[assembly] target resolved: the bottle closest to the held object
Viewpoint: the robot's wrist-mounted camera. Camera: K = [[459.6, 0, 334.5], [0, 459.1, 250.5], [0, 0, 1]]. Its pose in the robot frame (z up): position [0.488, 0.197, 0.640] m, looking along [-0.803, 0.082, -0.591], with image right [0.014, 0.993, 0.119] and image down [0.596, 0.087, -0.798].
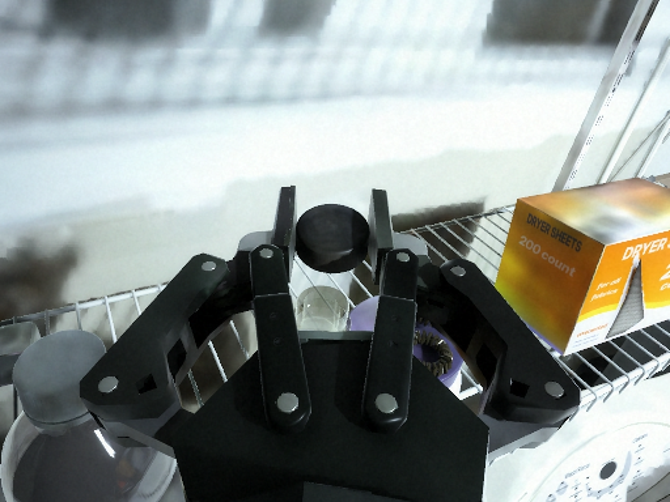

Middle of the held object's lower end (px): [331, 246]
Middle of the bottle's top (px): [323, 301]
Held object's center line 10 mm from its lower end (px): [332, 229]
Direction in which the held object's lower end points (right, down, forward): [-0.04, 0.69, 0.72]
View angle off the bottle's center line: 47°
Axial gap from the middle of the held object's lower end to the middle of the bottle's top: 33 mm
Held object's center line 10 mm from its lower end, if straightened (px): [334, 226]
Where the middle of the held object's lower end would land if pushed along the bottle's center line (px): [323, 304]
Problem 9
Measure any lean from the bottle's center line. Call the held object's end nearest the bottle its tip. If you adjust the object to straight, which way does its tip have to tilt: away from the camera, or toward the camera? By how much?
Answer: Toward the camera, 10 degrees
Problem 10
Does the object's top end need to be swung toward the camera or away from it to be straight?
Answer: The top end needs to be swung away from the camera.
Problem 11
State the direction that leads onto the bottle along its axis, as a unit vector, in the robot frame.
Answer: [0.00, 0.00, -1.00]
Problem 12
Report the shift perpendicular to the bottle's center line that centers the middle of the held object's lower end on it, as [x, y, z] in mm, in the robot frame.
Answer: [-2.0, 0.0, 0.0]
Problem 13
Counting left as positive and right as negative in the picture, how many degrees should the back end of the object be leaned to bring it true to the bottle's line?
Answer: -4°
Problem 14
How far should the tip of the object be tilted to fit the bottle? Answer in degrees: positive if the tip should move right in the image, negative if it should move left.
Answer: -4°
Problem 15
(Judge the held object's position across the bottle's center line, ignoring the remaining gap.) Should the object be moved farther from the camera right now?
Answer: Yes
